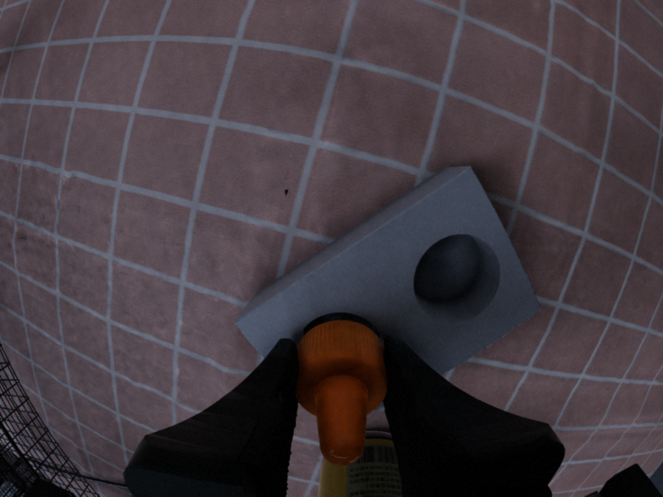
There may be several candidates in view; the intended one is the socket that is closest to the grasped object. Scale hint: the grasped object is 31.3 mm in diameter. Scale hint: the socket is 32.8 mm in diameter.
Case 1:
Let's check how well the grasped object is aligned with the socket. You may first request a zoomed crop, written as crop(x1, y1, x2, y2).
crop(220, 277, 440, 497)
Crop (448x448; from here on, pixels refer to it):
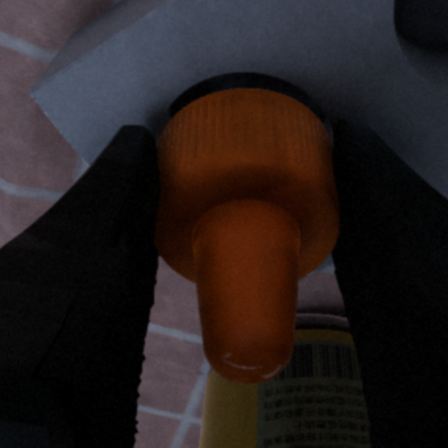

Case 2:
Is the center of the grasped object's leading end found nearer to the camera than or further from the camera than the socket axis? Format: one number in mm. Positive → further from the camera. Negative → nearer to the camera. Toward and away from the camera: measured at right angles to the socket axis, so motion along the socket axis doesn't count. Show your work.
Leading end at [244, 159], socket at [244, 153]
Gap along the axis ≈ 2.3 mm
Pushed straight in, it lands at [244, 153]
Its miss has a component of 0.9 px nearer to the camera
Scale that way ≈ 4.69 px/mm
Offset = 0.9 / 4.69 = 0.2 mm
So: -0.2

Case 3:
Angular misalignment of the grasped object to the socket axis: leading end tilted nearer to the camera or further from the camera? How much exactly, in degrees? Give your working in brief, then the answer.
If it were straight, the grasped object would be seen about 31° from end-on
It's seen about 39° from end-on
Its rear end leans 39 - 31 = 8° further from the camera, so its leading end points nearer to the camera
So: nearer, 8°

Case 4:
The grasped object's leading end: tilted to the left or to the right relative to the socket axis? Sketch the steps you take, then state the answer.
Leading end at [244, 159]
30 mm back along its center line: [249, 286]
If it were straight, that would be at [237, 266]
The difference has a component of 13.8 px to the right
At about 7.11 px/mm, that's 13.8 / 7.11 = 1.9 mm
Its rear end leans asin(1.9 / 30) = 4° that way, so its leading end points to the left
So: left
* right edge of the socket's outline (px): [334, 158]
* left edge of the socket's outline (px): [155, 147]
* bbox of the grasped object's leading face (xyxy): [156, 86, 331, 221]
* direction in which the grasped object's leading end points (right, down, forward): [0.00, -0.34, 0.94]
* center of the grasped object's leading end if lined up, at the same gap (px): [244, 160]
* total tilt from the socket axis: 8°
